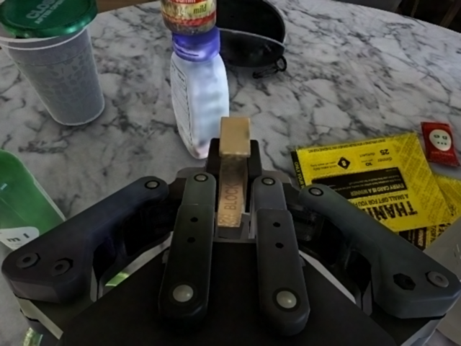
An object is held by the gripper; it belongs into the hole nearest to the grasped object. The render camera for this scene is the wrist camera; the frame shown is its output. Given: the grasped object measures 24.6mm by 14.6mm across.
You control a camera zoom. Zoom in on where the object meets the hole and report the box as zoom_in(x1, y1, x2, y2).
zoom_in(130, 90, 330, 290)
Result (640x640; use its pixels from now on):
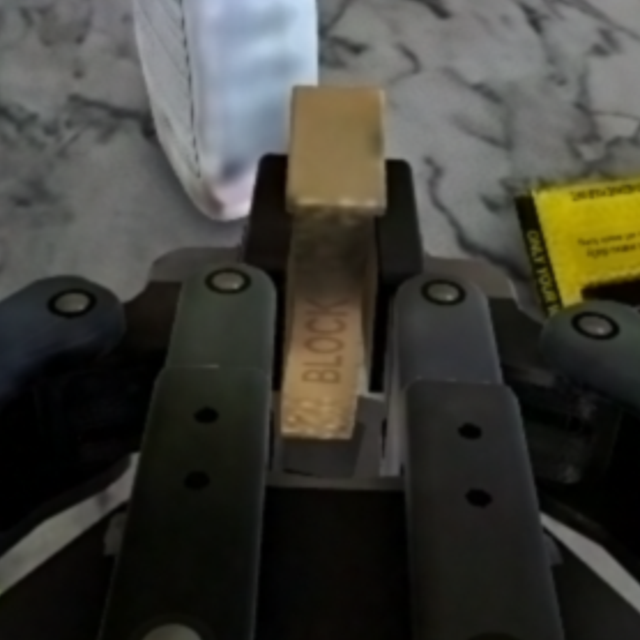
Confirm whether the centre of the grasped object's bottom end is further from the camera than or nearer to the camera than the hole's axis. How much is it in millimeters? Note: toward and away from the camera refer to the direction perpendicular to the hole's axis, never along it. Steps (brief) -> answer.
Lower end at (317, 386), hole at (310, 469)
Gap along the axis ≈ 34.0 mm
Pushed straight in, it lands at (311, 456)
Its miss has a component of 12.4 px further from the camera
Scale that way ≈ 3.88 px/mm
Offset = 12.4 / 3.88 = 3.2 mm
Answer: 3.2 mm further
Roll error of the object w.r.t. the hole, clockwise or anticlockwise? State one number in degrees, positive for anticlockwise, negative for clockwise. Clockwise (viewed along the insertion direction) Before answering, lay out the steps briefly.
Across its lower end, its midline runs from (282, 385) to (351, 388)
Matched to the hole, that would run from (284, 378) to (350, 394)
So it's rolled about 13° anticlockwise
Answer: 13
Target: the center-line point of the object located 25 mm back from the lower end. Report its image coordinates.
(322, 322)
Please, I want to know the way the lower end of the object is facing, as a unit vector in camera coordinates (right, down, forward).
[-0.04, 0.59, 0.81]
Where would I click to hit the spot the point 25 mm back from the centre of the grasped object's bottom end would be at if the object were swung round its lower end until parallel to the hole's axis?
(322, 322)
